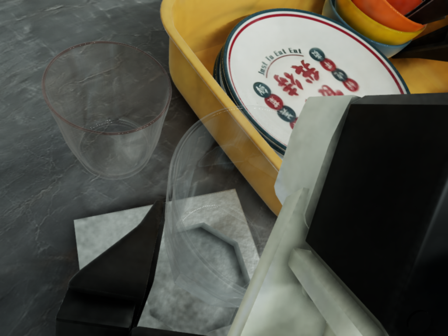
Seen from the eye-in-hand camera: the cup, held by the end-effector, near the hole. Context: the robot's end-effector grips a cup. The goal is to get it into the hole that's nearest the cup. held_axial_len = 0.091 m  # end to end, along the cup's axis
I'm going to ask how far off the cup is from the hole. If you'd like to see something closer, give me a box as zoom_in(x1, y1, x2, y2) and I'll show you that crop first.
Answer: zoom_in(80, 106, 310, 336)
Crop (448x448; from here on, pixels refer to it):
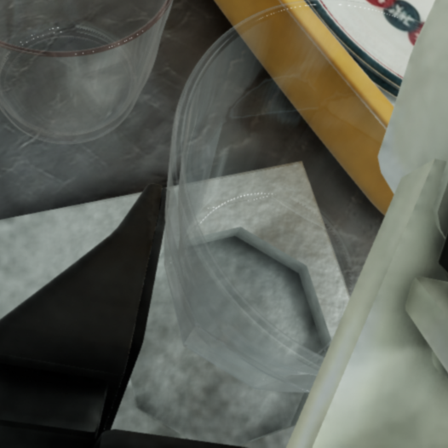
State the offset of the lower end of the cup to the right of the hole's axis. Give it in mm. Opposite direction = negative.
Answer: 8.0
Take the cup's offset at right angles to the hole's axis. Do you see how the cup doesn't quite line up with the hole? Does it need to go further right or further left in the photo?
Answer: It needs to go further left.
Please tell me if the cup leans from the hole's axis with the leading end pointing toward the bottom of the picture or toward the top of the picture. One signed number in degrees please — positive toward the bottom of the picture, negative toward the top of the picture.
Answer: 1
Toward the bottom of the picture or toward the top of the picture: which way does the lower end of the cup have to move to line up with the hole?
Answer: down
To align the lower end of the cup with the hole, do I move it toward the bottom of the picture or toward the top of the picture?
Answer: down
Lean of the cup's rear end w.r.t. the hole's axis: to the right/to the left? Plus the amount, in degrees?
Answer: 2° right
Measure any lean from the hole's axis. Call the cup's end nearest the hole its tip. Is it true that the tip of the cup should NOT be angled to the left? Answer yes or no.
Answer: yes
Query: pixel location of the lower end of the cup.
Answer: (261, 283)
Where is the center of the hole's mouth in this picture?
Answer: (229, 330)
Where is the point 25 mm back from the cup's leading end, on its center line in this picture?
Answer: (284, 260)
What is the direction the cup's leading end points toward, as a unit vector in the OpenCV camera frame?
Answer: [-0.29, 0.49, 0.82]
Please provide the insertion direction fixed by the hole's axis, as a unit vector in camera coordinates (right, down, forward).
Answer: [-0.26, 0.48, 0.84]
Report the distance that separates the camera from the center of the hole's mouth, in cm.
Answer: 20.7 cm
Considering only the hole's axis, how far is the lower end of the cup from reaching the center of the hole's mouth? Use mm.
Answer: Unclear when looking along the axis: about 5 to 27 mm. A side view would settle it.
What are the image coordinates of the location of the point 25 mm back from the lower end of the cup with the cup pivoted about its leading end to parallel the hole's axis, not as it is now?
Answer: (281, 261)
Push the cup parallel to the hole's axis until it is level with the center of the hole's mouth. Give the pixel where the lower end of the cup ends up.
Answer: (254, 291)
